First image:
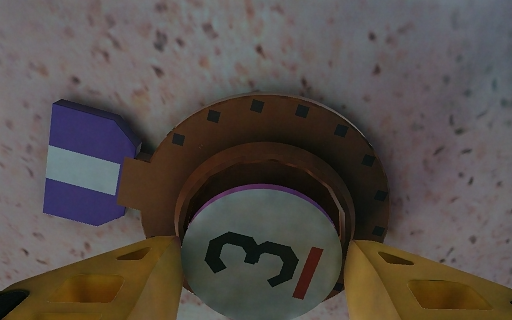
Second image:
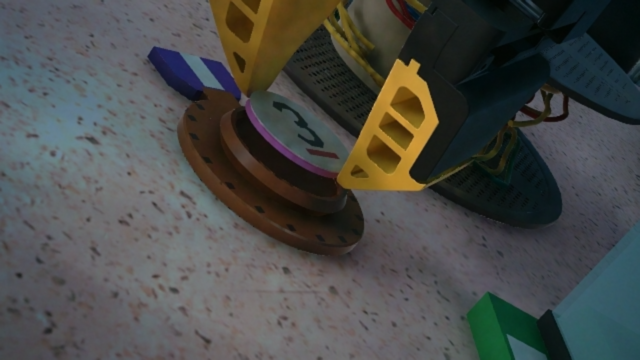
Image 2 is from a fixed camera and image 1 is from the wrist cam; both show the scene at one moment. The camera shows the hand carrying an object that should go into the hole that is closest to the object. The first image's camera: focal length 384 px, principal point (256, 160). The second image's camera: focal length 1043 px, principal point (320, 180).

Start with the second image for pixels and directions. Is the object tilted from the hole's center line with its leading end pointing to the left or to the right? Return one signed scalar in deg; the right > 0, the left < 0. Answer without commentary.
-0.2

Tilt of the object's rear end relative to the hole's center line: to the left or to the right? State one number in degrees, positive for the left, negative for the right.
-0.2

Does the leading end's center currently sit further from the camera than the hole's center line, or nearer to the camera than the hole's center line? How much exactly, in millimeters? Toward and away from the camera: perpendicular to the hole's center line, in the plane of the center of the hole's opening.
nearer, 1.8 mm
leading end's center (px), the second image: (296, 137)
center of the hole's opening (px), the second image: (290, 152)
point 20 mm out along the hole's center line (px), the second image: (325, 106)
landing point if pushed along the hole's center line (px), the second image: (285, 151)
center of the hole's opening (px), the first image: (264, 233)
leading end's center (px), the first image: (261, 253)
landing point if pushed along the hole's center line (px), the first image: (261, 240)
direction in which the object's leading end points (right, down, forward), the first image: [0.02, -0.37, 0.93]
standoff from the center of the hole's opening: 6.0 mm
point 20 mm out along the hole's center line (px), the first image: (264, 284)

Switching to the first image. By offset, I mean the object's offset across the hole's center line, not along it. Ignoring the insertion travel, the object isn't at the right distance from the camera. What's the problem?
It's too far from the camera.

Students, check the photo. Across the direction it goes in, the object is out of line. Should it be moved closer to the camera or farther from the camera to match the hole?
Closer
